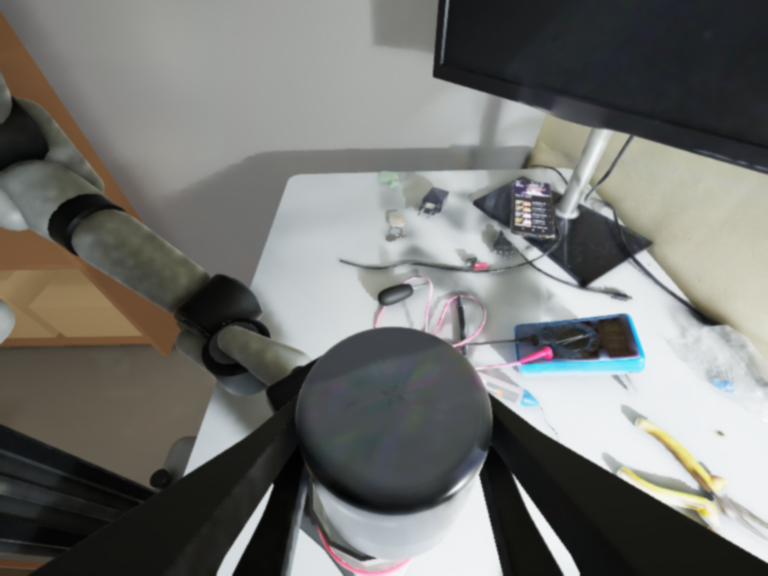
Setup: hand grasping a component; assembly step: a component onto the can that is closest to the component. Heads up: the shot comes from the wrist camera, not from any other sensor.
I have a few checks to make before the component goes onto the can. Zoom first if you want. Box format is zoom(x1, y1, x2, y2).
zoom(220, 256, 540, 576)
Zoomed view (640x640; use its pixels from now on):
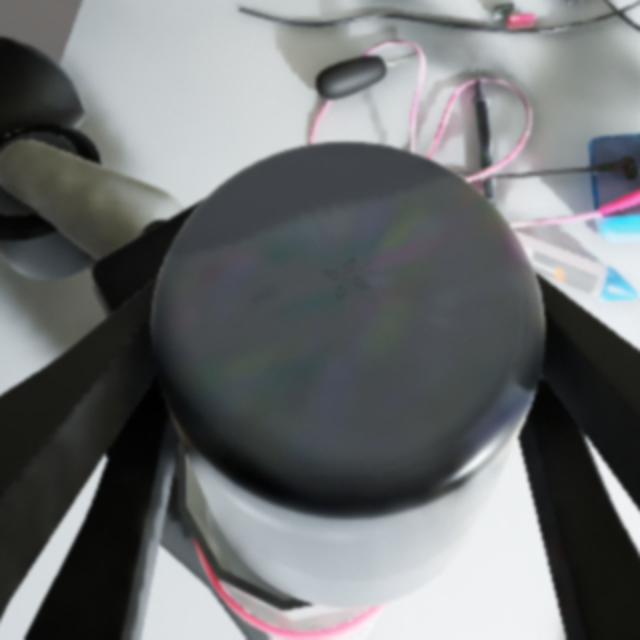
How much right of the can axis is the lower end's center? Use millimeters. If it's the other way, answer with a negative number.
8
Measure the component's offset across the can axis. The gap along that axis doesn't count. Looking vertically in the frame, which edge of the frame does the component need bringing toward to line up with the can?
The bottom edge
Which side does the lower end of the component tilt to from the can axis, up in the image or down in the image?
down
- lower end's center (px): (345, 421)
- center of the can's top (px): (302, 446)
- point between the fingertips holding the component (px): (344, 291)
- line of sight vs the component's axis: 19.4°
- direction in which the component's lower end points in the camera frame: [0.02, 0.74, 0.67]
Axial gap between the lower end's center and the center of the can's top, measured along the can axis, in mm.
Hard to tell from nearly end-on: probably 1 to 16 mm. A look from the side would settle it.
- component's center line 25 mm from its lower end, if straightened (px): (346, 376)
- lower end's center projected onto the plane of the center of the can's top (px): (345, 429)
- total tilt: 5.2°
